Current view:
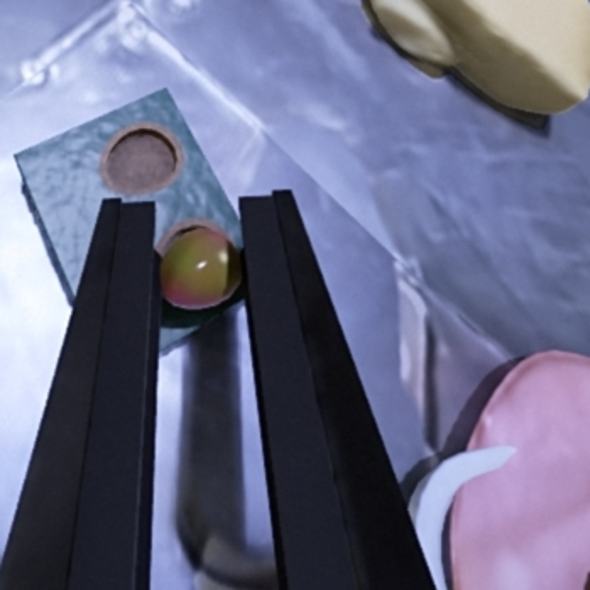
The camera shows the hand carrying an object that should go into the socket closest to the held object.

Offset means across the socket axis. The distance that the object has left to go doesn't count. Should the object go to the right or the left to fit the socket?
It should go to the right.
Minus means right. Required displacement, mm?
-4.1 mm
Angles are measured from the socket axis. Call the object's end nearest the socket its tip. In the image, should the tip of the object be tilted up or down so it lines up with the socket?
up
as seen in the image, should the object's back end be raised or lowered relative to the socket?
it should be lowered.
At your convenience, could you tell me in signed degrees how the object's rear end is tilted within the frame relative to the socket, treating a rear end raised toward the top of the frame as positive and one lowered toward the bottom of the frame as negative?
+6°
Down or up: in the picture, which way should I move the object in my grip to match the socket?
up
